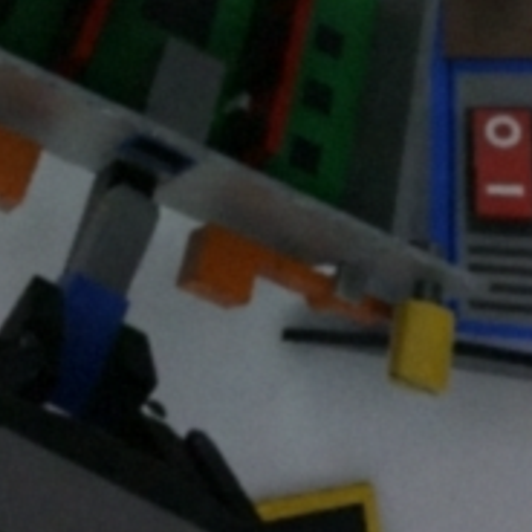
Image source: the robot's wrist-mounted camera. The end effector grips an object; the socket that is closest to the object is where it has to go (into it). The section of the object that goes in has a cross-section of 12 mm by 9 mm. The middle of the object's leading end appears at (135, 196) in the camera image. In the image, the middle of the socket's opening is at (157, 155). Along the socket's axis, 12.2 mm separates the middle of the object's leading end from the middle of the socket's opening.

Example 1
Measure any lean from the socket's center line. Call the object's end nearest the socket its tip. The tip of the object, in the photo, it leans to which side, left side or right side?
right

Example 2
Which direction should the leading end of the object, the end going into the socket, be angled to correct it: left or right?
left

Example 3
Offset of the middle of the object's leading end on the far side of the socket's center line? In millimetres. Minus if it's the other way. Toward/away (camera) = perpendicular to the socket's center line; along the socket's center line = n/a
-2

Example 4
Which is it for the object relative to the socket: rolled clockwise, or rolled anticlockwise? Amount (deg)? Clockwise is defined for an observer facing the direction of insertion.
2 degrees clockwise

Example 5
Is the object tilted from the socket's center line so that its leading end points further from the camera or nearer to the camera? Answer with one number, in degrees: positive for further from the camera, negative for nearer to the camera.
-3

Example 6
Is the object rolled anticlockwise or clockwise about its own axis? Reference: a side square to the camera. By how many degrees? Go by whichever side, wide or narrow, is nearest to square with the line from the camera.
18 degrees clockwise

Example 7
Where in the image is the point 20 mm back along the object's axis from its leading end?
(100, 275)

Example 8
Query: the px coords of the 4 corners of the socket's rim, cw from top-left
(125, 150), (142, 138), (190, 161), (171, 172)

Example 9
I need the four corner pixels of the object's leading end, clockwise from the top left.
(109, 186), (122, 181), (162, 205), (148, 209)

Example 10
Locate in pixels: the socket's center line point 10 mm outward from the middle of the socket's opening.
(145, 193)

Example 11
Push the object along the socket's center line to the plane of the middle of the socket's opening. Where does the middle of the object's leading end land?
(150, 149)
